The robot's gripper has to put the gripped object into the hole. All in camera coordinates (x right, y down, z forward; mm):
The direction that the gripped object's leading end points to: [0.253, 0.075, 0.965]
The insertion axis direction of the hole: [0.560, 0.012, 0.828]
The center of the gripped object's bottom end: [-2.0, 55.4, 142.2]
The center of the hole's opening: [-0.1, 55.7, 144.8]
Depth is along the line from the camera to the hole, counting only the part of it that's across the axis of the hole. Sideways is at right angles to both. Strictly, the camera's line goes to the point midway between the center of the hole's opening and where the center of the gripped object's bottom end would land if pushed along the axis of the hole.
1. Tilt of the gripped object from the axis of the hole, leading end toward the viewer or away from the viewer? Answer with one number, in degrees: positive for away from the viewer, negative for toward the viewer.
18.3

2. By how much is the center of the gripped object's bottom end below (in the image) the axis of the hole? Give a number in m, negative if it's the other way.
0.000

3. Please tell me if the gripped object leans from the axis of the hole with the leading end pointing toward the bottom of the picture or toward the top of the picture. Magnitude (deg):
7.5° up
